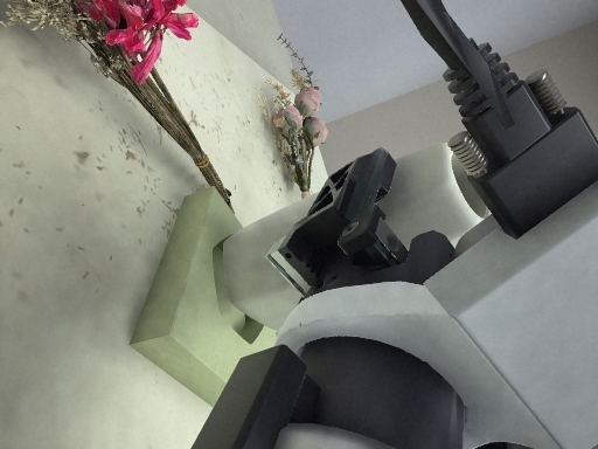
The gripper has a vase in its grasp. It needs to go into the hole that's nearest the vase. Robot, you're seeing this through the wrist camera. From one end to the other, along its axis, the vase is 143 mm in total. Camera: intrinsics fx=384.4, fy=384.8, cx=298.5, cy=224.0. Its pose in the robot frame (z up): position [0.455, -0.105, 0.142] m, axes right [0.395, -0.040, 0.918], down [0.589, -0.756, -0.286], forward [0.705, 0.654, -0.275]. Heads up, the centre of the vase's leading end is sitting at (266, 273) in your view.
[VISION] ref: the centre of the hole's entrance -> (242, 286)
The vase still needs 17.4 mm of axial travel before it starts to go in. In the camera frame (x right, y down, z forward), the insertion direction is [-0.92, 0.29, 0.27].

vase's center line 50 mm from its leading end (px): (319, 250)
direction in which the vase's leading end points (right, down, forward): [-0.67, 0.35, 0.65]
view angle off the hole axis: 64 degrees
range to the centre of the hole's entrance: 26.5 cm
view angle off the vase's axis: 42 degrees
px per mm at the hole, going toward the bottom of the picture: 1.5
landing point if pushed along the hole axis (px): (243, 280)
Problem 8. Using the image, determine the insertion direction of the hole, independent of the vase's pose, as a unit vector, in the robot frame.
[0.00, 0.00, -1.00]
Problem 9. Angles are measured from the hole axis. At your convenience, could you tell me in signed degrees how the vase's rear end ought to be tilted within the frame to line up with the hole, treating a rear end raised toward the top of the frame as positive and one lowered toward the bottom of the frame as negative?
-5°
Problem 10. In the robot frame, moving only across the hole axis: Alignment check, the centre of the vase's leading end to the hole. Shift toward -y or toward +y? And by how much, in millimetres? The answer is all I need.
-y, 5.3 mm
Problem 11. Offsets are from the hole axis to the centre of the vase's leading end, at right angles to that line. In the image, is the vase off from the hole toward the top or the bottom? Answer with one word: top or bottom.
top
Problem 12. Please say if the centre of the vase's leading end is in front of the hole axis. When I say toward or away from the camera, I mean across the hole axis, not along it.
no
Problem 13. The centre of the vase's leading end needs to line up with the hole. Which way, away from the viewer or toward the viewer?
toward
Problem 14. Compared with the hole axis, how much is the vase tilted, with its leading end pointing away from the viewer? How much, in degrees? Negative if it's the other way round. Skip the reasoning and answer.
26
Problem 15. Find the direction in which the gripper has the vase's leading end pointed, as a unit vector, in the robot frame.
[0.40, 0.18, -0.90]
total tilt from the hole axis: 26 degrees
